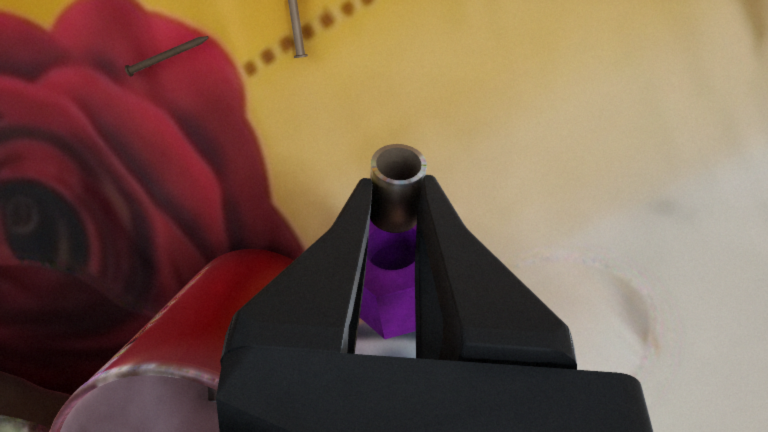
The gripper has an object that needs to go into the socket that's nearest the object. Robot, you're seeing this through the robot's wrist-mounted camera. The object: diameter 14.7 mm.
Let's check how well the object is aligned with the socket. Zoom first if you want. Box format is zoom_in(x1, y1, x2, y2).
zoom_in(340, 130, 500, 290)
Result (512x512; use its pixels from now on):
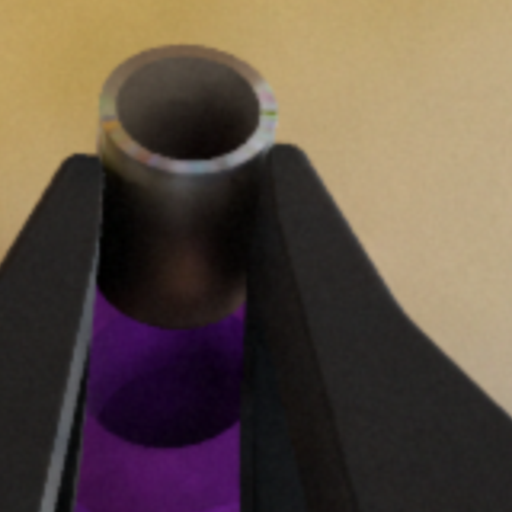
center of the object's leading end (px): (173, 264)
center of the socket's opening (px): (171, 371)
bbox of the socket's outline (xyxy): [79, 298, 263, 447]
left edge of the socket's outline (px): (79, 385)
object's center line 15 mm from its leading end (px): (184, 149)
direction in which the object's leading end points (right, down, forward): [-0.05, 0.64, 0.77]
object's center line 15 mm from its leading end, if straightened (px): (157, 152)
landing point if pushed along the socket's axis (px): (189, 374)
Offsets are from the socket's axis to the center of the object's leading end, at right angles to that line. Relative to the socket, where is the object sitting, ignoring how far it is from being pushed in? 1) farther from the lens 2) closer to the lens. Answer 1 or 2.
2
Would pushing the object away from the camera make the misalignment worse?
No
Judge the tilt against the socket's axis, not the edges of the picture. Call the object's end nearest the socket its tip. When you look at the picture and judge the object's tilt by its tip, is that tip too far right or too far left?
The tip is too far left.
